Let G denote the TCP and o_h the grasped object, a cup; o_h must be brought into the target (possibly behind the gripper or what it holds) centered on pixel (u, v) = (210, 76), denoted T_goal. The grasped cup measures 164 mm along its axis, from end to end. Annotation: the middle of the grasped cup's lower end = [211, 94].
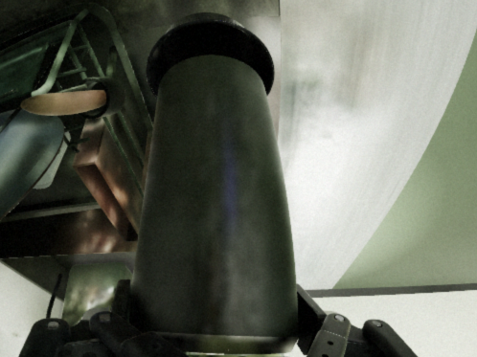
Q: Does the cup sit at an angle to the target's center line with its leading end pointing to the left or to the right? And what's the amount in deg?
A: right, 2°

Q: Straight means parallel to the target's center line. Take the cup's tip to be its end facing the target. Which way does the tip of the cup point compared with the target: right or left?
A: Right

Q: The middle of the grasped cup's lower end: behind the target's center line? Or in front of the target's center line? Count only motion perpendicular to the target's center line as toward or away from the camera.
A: behind

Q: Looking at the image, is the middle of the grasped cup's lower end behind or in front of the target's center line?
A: behind

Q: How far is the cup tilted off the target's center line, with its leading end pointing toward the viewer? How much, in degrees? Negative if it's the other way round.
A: 11

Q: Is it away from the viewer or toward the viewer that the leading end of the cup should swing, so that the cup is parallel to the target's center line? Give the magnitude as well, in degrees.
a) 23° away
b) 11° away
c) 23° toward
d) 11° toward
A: b
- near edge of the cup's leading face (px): [206, 54]
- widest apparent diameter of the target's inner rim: 122 px
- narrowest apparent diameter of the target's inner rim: 98 px
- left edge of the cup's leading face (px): [159, 98]
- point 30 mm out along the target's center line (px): [213, 101]
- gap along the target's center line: 0.0094 m
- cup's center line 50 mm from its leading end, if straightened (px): [216, 144]
